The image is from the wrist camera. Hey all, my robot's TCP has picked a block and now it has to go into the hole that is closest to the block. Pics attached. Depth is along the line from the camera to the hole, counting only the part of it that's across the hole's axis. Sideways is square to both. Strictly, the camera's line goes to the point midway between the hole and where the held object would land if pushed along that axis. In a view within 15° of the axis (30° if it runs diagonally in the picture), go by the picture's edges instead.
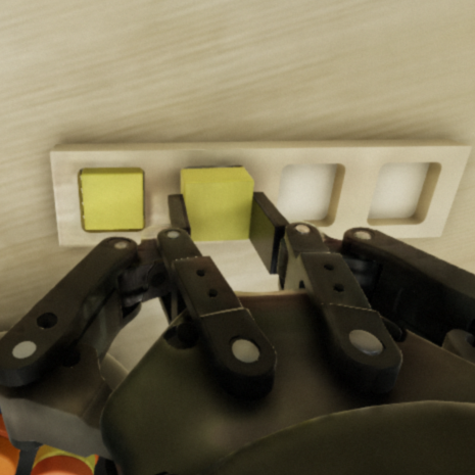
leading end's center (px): (211, 196)
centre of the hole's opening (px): (212, 199)
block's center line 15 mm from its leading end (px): (217, 210)
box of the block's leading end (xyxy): [180, 166, 244, 224]
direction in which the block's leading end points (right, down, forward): [-0.04, -0.40, 0.92]
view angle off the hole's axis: 27°
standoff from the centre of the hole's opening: 8 mm
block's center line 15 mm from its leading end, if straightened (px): (217, 209)
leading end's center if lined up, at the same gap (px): (215, 205)
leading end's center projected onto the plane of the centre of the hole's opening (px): (208, 190)
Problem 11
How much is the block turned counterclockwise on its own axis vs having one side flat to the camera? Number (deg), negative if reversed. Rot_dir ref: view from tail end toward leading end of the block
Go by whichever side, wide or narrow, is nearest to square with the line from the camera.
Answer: -23
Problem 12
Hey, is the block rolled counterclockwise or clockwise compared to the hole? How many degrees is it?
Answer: counterclockwise, 1°
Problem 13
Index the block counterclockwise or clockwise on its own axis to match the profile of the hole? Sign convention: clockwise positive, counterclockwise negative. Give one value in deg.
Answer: 1
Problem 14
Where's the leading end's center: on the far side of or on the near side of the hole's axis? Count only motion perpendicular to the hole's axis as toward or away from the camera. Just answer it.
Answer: near side
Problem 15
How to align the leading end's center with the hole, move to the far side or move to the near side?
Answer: far side
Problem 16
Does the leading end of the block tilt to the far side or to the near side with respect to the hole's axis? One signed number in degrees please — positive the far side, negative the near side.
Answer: -1
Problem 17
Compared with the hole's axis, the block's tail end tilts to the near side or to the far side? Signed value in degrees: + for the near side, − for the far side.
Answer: -1
